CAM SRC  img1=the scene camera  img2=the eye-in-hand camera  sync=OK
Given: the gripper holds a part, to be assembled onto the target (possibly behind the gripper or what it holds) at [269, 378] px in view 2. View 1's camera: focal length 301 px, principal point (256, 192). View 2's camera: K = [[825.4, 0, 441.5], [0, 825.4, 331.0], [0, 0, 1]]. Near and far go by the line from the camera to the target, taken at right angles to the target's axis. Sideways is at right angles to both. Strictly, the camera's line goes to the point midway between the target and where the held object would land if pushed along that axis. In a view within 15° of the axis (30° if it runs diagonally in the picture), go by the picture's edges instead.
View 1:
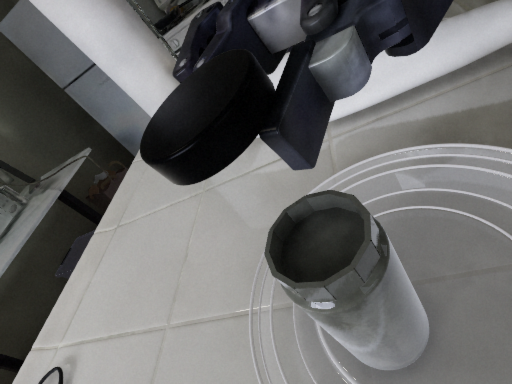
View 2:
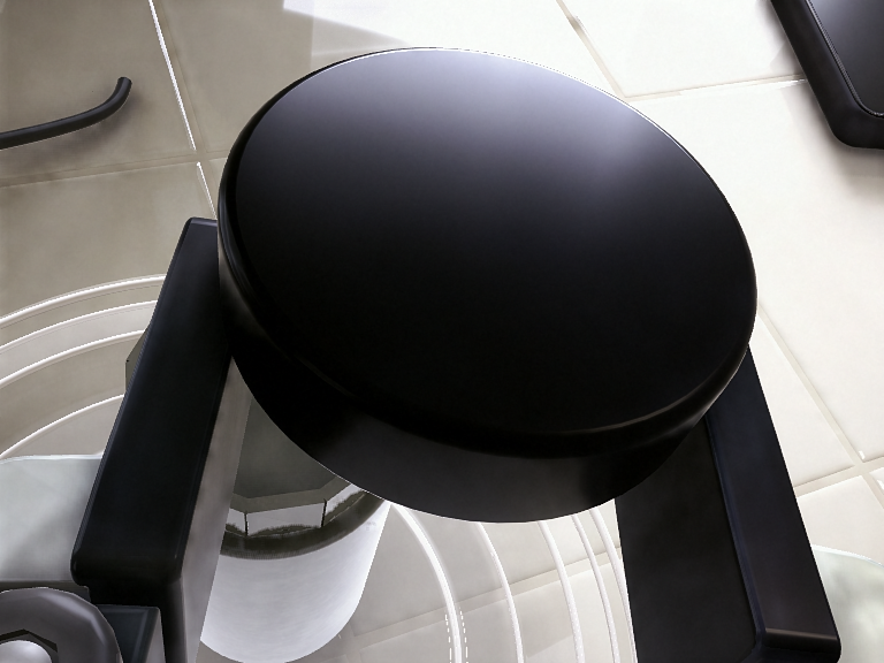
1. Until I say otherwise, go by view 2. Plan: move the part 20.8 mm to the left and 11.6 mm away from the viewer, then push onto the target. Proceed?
Not yet. Swing the part's rear end 5.1 degrees toward the viewer, pivoting on its bottom. Then make that move, and push it straight on.
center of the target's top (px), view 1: (313, 234)
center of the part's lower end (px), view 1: (216, 128)
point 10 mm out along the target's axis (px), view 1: (301, 218)
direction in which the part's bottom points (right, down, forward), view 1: [0.57, 0.54, 0.62]
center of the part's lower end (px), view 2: (470, 298)
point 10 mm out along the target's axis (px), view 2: (270, 341)
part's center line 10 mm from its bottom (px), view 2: (496, 222)
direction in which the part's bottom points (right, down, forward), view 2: [-0.19, 0.60, 0.77]
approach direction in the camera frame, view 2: [-0.18, 0.53, 0.83]
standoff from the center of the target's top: 42.3 mm
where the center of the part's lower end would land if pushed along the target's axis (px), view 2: (407, 475)
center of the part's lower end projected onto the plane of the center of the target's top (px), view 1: (279, 204)

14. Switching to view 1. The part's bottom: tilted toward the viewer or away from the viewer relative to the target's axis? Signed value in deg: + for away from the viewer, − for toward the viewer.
2.7
